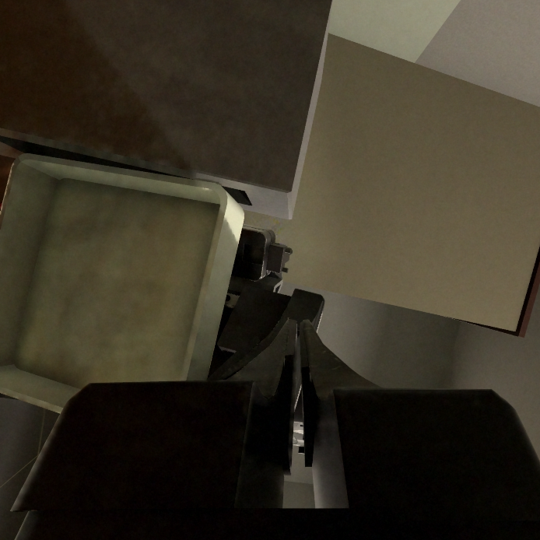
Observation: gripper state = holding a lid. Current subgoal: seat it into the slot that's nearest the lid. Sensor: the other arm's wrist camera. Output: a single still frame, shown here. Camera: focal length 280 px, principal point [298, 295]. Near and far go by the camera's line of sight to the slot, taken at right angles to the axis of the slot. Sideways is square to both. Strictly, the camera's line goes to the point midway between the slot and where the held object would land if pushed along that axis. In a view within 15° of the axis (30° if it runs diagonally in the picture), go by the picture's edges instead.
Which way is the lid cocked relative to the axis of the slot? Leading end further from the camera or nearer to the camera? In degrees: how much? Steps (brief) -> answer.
Leading end at [133, 178]
50 mm back along its center line: [98, 319]
If it were straight, that would be at [106, 319]
The difference has a component of 1.8 px nearer to the camera
At about 0.66 px/mm, that's 1.8 / 0.66 = 2.7 mm
Its tail end leans asin(2.7 / 50) = 3° that way, so its leading end points further from the camera
Final answer: Further, 3 degrees
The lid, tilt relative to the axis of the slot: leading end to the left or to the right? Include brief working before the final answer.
Leading end at [133, 178]
50 mm back along its center line: [98, 319]
If it were straight, that would be at [106, 319]
The difference has a component of 7.6 px to the left
At about 3.48 px/mm, that's 7.6 / 3.48 = 2.2 mm
Its tail end leans asin(2.2 / 50) = 3° that way, so its leading end points to the right
Final answer: Right
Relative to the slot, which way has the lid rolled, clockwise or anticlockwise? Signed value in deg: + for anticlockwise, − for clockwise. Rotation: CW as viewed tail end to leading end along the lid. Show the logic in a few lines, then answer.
Across its leading end, its midline runs from [43, 163] to [235, 195]
Matched to the slot, that would run from [21, 152] to [241, 203]
So it's rolled about 11° anticlockwise
Final answer: +11
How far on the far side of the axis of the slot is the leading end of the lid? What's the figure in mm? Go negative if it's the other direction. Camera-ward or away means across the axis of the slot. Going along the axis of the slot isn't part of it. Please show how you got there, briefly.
Leading end at [133, 178], slot at [129, 172]
Gap along the axis ≈ 1.4 mm
Pushed straight in, it lands at [133, 174]
Its miss has a component of 0.7 px further from the camera
Scale that way ≈ 0.62 px/mm
Offset = 0.7 / 0.62 = 1.1 mm
Final answer: +1.1
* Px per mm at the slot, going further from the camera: 0.6
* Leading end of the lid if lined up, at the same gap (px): [128, 176]
